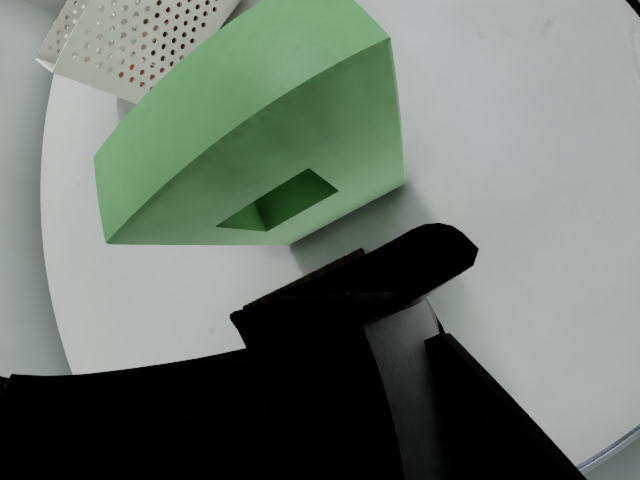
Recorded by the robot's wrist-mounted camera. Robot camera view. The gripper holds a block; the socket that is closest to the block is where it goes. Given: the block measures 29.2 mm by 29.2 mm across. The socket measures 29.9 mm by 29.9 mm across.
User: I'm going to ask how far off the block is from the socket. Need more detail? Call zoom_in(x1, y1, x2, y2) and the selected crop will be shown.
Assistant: zoom_in(140, 40, 440, 340)
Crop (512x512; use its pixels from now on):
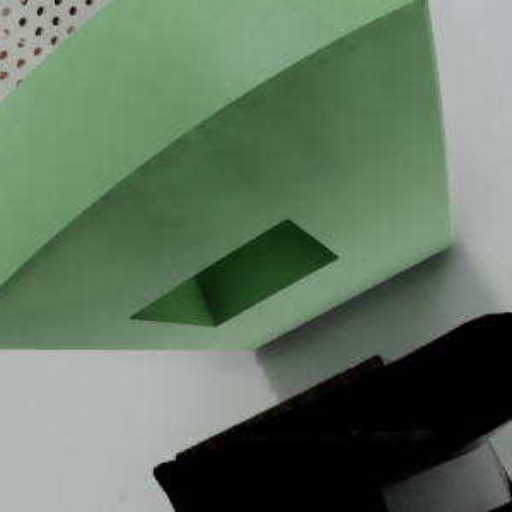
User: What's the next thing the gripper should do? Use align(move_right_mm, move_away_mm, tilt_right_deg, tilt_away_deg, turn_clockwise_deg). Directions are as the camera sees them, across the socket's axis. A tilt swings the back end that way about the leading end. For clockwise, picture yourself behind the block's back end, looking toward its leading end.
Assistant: align(-0.1, 8.7, -1, 0, -5)
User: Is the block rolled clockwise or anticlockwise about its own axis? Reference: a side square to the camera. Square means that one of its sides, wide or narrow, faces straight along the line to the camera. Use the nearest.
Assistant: anticlockwise
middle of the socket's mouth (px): (244, 284)
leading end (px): (297, 400)
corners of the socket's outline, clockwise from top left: (127, 318), (287, 218), (340, 257), (216, 327)
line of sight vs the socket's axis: 72 deg
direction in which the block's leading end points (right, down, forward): [-0.44, -0.89, 0.15]
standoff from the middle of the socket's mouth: 22.5 mm
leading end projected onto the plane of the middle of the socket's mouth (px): (237, 268)
